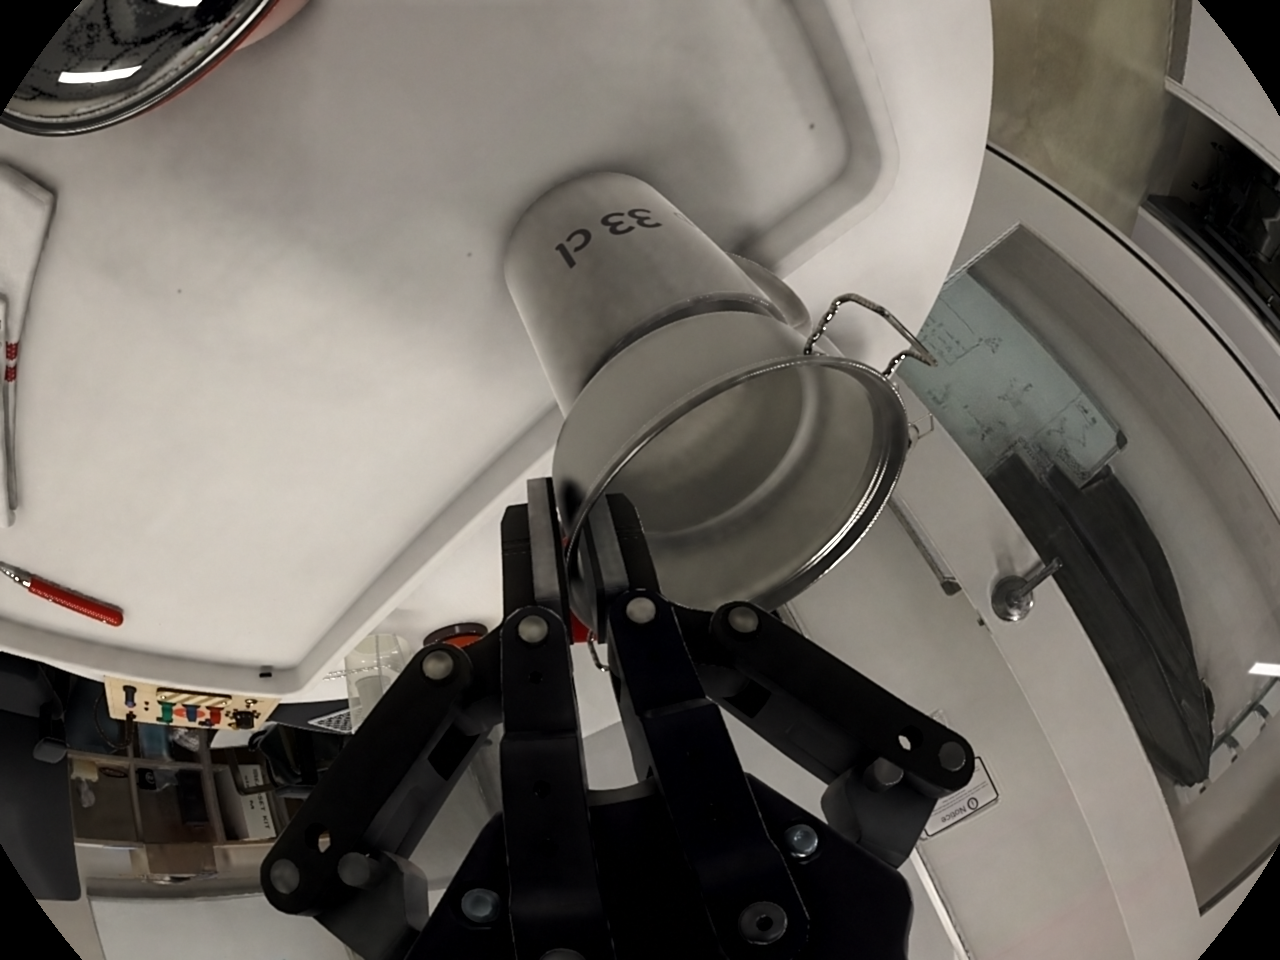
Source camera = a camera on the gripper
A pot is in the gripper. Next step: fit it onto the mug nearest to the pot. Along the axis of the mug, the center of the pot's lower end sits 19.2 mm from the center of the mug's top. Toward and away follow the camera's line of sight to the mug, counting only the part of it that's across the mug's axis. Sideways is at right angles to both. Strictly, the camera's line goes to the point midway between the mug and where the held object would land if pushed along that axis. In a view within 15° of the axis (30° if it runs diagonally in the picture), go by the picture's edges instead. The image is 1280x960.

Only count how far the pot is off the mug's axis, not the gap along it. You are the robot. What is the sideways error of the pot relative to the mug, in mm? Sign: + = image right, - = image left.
-7 mm
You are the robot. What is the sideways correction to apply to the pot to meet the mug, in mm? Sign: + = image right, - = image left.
+7 mm
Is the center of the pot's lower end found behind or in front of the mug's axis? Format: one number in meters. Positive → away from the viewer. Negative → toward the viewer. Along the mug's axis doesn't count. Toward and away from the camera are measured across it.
-0.005
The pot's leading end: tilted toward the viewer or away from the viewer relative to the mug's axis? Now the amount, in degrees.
12° away
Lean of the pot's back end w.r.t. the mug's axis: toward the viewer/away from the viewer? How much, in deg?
12° toward
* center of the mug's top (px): (690, 396)
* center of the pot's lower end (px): (694, 442)
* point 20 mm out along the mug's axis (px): (718, 440)
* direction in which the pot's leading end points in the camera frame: [-0.35, -0.65, 0.68]
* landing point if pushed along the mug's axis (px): (667, 399)
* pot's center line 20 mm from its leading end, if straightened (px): (725, 494)
